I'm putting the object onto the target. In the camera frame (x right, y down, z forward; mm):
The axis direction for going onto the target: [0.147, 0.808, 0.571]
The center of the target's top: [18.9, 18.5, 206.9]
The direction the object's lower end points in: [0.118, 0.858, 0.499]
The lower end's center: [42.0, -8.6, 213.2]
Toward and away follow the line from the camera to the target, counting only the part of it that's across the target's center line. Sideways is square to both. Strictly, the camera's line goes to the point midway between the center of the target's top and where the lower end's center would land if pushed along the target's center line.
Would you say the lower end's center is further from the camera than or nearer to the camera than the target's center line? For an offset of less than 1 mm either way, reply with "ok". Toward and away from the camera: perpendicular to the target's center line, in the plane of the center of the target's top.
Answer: further
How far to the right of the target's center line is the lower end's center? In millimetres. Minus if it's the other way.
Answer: +24.0
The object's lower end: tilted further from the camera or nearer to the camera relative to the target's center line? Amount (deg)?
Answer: nearer, 5°
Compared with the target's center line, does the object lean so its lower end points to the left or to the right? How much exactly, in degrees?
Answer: left, 1°
